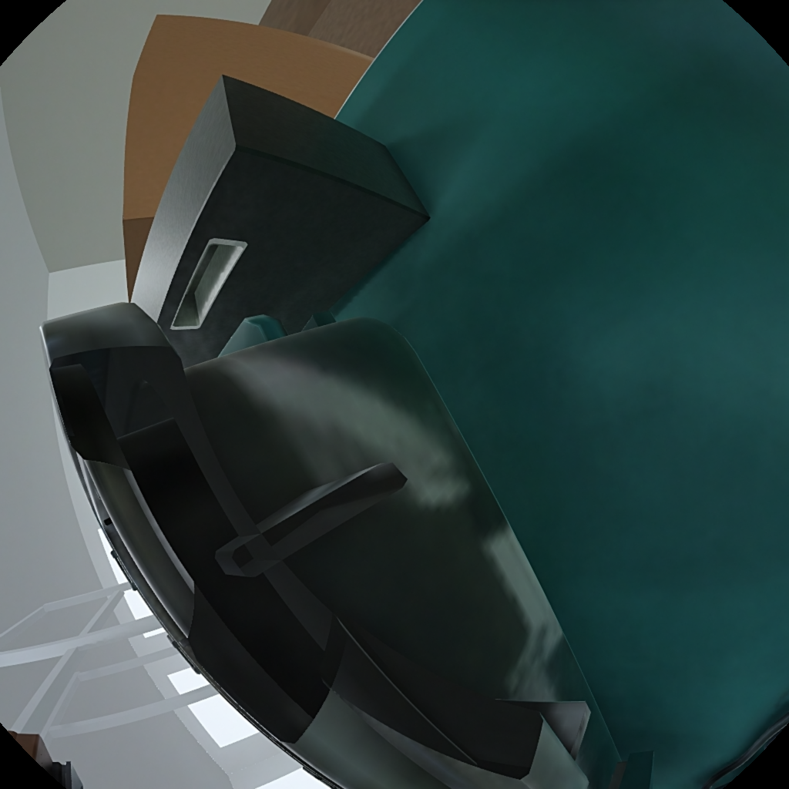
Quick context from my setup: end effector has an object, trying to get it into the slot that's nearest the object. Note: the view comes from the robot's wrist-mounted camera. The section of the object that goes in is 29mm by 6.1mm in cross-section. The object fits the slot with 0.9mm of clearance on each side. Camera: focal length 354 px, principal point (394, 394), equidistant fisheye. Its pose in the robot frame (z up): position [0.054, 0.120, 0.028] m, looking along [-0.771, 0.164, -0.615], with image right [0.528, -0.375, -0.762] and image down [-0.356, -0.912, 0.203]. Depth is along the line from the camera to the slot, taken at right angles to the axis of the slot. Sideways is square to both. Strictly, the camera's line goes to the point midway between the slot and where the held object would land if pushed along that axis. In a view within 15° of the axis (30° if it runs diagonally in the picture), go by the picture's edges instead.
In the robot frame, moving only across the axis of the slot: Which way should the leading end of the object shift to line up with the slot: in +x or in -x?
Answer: +x
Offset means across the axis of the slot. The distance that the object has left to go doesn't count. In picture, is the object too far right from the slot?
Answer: Yes
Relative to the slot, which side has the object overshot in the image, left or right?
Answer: Right
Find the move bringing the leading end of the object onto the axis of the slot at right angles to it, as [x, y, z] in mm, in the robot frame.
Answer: [3.5, 0.0, 6.0]
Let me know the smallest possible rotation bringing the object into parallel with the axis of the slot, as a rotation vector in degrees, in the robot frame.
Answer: [-11, 0, 3]
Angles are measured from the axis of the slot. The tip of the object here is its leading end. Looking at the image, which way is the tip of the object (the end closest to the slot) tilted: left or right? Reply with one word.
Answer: left
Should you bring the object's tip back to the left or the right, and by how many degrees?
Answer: The right, 10°
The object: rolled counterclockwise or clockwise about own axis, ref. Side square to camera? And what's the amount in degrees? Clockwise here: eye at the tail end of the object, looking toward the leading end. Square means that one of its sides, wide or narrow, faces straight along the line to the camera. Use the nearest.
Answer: Clockwise, 33°
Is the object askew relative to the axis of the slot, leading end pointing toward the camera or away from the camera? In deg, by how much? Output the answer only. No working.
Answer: Toward, 6°
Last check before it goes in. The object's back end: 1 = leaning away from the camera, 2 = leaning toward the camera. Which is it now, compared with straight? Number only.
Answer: 1
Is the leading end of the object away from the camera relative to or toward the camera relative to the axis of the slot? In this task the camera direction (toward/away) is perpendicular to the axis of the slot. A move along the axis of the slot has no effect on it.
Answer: Away
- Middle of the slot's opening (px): (203, 290)
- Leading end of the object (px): (235, 341)
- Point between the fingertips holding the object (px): (592, 784)
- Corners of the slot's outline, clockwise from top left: (209, 243), (244, 246), (199, 325), (172, 326)
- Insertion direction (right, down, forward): [-0.38, -0.91, 0.16]
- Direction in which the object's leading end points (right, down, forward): [-0.49, -0.87, 0.00]
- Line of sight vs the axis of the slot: 55°
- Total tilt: 12°
